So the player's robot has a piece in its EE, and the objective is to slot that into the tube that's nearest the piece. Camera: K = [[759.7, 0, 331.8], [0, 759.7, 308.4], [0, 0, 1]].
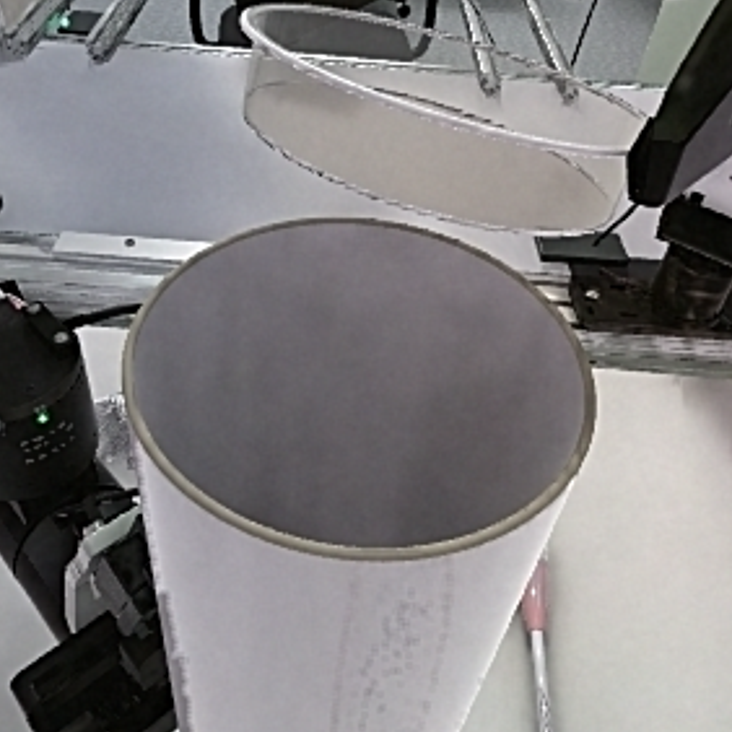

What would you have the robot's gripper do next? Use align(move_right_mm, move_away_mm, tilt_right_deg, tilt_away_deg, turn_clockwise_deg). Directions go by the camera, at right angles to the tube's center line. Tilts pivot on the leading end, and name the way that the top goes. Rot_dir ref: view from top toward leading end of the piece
align(-5.2, -34.8, -8, -13, 0)
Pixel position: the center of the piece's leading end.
(427, 148)
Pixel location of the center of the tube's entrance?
(361, 348)
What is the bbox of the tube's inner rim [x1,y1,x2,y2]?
[134, 220, 585, 549]
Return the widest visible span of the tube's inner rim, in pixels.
456
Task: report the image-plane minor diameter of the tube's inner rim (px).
321
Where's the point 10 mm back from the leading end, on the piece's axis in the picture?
(447, 87)
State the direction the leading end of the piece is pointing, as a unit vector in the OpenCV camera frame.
[-0.24, 0.84, 0.48]
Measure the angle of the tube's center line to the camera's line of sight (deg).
46
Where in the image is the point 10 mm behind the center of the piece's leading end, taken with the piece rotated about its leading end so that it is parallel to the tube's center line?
(437, 90)
